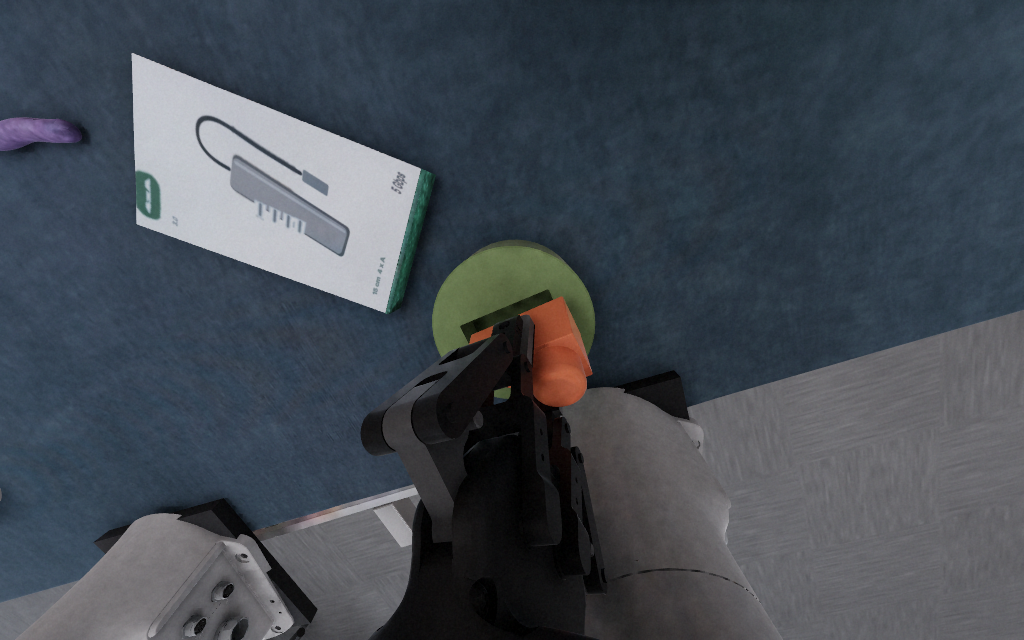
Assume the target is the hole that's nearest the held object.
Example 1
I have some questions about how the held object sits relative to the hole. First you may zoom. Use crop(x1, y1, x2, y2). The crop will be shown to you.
crop(390, 200, 610, 420)
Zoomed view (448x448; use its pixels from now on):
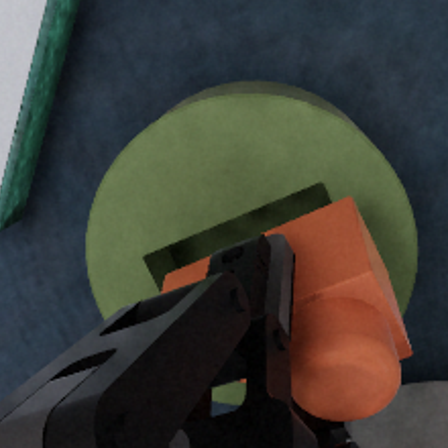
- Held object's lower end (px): (275, 273)
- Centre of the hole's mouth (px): (250, 263)
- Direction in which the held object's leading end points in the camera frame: [0.01, -0.55, 0.84]
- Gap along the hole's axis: 14 mm
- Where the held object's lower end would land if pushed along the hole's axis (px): (275, 257)
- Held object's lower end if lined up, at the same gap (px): (248, 279)

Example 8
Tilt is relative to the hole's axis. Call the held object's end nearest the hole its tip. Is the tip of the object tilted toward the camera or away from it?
toward

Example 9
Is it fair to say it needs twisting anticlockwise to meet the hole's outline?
No

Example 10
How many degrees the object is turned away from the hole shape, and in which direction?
3° counterclockwise

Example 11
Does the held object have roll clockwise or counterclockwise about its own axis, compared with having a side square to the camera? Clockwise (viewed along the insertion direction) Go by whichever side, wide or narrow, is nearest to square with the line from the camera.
Counterclockwise

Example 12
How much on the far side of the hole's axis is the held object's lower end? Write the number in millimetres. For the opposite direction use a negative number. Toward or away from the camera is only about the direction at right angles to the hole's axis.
-2

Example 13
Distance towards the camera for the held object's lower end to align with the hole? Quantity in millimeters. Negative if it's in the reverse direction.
-2

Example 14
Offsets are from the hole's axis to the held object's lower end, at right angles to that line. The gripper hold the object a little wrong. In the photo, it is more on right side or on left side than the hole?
Right side

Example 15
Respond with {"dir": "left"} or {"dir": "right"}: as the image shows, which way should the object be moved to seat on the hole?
{"dir": "left"}
